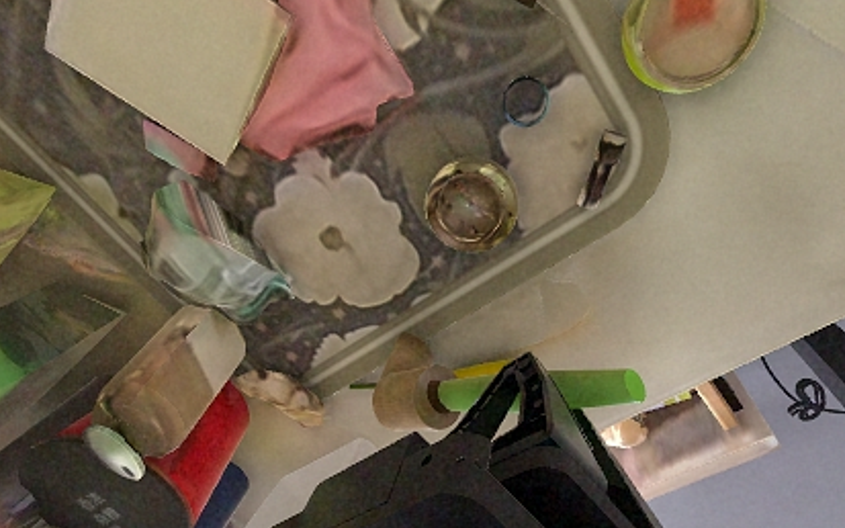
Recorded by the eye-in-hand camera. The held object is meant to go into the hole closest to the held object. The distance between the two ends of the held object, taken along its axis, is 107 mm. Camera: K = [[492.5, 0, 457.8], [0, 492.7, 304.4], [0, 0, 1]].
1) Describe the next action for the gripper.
Swing the held object's back end 7° further from the camera, pivoting on its leading end. Then slide it straight in.
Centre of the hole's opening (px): (439, 397)
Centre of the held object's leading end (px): (446, 396)
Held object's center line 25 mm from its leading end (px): (476, 394)
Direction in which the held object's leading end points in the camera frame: [-0.54, 0.18, 0.82]
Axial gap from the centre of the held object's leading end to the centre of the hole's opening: 5 mm
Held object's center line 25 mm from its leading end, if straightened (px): (482, 392)
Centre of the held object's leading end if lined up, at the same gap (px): (445, 396)
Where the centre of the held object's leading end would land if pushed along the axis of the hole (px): (440, 397)
